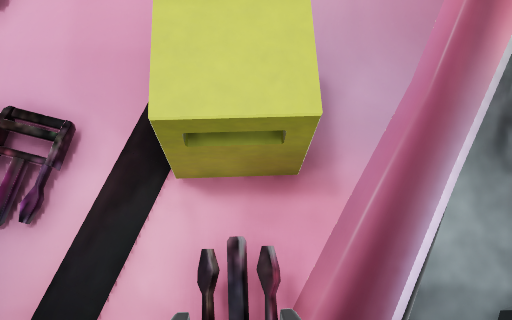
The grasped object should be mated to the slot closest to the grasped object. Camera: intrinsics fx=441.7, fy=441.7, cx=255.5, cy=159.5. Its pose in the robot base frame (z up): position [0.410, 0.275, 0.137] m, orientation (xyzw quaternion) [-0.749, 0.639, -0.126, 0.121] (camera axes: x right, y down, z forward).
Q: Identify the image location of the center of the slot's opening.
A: (234, 138)
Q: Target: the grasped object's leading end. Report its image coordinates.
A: (236, 236)
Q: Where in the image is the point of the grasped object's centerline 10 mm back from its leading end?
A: (237, 278)
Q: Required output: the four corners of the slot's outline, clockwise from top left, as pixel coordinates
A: (181, 133), (286, 130), (283, 143), (185, 146)
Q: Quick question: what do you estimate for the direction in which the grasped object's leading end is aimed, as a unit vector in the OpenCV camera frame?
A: [-0.04, -0.98, 0.22]
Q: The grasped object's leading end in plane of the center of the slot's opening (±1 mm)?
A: No
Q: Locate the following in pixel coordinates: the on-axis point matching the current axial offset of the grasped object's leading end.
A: (237, 230)
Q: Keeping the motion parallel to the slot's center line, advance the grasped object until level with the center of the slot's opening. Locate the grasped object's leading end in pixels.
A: (233, 150)
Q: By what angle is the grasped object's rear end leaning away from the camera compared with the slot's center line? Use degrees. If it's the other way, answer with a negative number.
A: 7.5
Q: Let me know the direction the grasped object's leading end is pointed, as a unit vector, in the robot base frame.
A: [0.97, 0.19, 0.13]
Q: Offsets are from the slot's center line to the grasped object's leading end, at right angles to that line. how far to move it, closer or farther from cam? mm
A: closer, 7.7 mm
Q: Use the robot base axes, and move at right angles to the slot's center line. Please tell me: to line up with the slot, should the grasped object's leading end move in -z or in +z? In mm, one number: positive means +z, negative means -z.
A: 7.7
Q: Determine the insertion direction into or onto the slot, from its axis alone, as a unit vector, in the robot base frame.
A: [0.98, 0.20, 0.00]
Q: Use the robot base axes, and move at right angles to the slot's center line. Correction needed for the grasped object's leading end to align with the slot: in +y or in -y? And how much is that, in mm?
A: 0.3 mm -y
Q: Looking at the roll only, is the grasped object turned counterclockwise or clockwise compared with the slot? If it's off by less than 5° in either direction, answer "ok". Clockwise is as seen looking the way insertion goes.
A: Counterclockwise
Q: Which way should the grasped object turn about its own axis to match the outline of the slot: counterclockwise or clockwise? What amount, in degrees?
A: 26.9° clockwise
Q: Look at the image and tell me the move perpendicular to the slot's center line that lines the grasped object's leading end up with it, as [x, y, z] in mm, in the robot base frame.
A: [0.1, -0.3, 7.7]
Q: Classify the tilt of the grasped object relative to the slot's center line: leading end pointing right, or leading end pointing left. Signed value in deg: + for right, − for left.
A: 0.1
